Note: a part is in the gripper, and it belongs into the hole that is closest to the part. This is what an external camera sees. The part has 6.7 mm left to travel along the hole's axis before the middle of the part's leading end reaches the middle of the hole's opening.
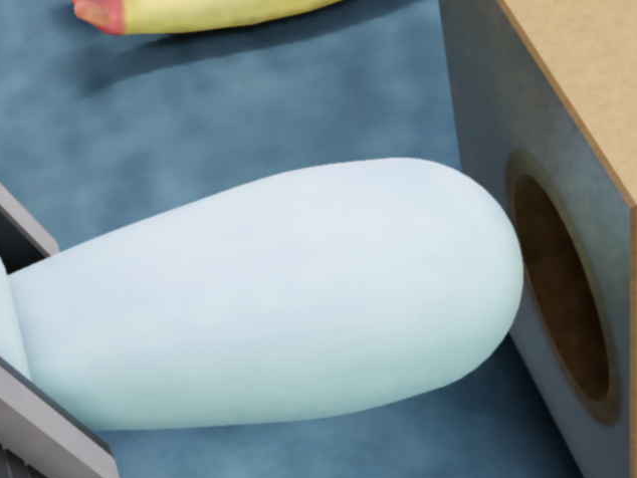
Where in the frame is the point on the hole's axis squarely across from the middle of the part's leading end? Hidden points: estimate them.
(515, 304)
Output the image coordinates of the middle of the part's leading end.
(512, 253)
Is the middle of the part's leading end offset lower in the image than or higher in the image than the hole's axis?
higher
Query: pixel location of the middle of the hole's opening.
(559, 289)
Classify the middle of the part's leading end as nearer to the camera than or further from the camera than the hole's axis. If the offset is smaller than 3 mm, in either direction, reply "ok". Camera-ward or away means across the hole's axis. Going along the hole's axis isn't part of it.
nearer
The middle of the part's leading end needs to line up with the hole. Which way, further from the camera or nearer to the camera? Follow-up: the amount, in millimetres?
further, 9.7 mm
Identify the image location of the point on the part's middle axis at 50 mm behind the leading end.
(134, 331)
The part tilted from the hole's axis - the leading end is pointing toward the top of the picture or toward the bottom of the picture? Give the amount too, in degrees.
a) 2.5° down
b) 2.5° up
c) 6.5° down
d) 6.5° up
c
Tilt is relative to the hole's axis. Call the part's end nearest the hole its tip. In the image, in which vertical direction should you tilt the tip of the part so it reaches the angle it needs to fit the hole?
Up
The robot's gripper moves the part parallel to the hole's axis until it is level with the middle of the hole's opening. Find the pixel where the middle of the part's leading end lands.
(558, 237)
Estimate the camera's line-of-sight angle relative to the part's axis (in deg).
68.9°
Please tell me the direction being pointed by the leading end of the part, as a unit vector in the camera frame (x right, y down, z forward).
[0.91, -0.21, 0.35]
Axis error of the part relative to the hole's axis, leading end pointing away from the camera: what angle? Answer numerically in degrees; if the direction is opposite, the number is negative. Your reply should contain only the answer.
+9.9
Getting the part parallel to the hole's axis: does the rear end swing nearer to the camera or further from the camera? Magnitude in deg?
further, 9.9°
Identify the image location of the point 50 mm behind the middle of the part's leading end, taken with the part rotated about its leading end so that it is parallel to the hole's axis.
(147, 377)
